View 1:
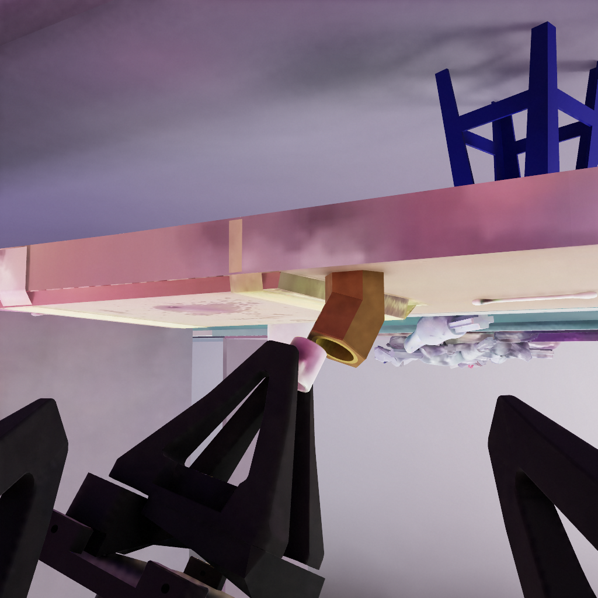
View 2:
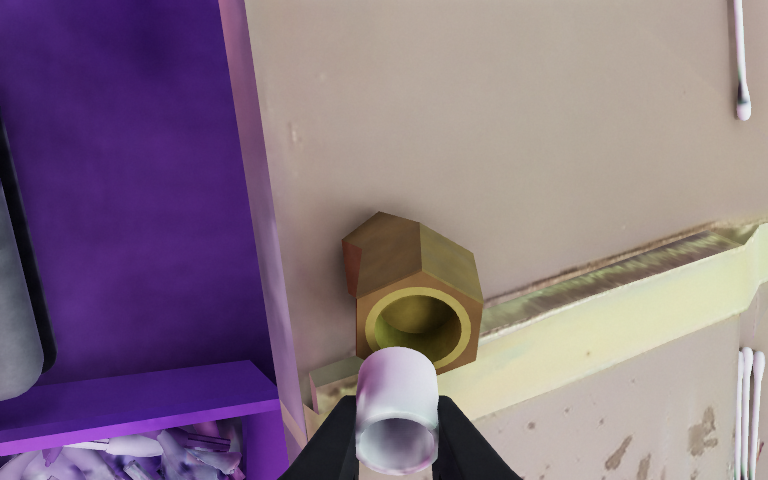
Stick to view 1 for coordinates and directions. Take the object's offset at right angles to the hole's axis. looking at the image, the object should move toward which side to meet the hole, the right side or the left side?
the right side
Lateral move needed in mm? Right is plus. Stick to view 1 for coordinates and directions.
9.8 mm
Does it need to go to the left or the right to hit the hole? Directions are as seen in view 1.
right
